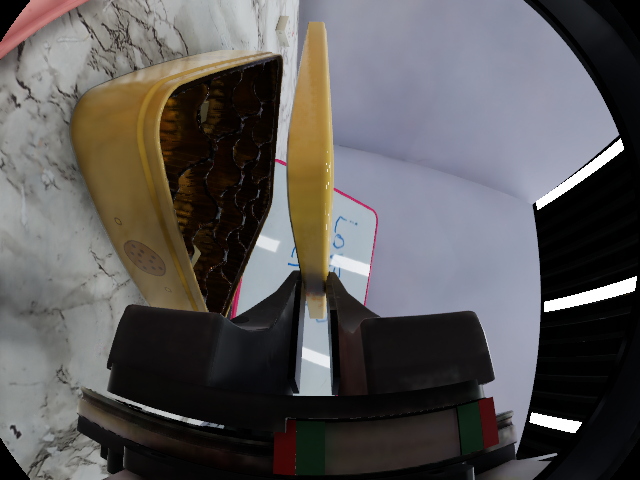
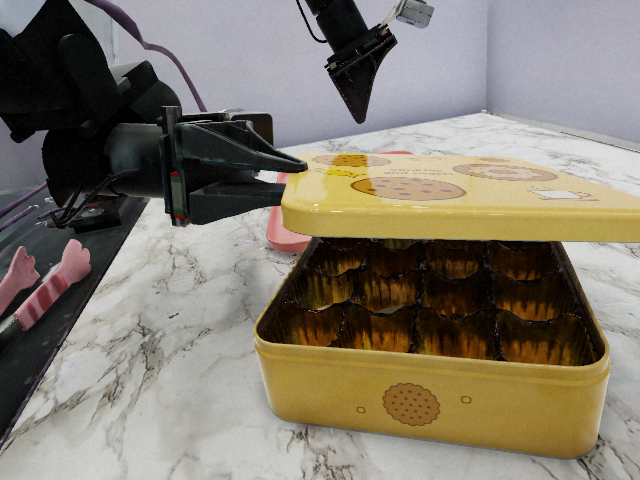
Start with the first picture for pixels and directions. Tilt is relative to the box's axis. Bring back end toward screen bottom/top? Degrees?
Toward screen bottom, 11°

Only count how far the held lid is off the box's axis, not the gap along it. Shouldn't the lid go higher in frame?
No
